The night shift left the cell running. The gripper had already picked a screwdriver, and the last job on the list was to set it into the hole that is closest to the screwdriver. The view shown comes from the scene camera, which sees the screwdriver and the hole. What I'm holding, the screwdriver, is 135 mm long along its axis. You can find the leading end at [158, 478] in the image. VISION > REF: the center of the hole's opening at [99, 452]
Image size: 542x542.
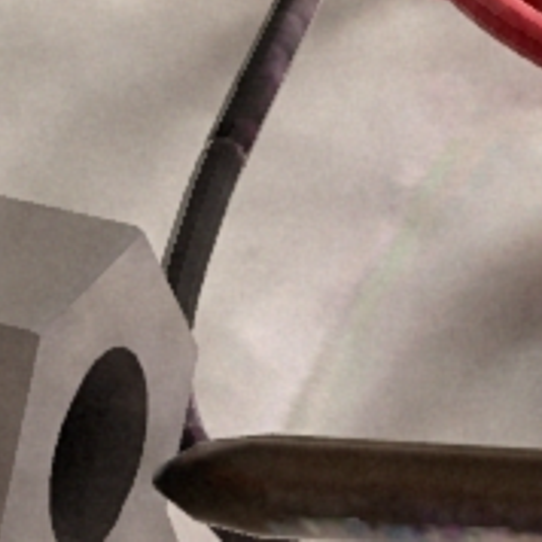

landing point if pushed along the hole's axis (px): [134, 472]
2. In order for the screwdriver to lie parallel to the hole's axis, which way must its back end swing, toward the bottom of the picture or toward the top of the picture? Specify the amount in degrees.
7.6° down
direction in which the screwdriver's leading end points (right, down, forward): [-0.89, -0.02, 0.45]
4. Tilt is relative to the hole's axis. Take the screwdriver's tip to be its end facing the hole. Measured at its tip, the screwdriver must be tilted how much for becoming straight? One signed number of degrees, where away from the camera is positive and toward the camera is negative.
-5.4°
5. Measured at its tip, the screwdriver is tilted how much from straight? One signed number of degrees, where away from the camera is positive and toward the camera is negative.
+5.4°
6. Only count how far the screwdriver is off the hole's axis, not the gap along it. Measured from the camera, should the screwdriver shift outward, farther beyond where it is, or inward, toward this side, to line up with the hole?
Inward
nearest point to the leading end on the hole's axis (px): [123, 458]
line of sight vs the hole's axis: 66.1°
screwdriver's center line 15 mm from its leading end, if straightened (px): [391, 532]
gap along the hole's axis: 1.6 mm
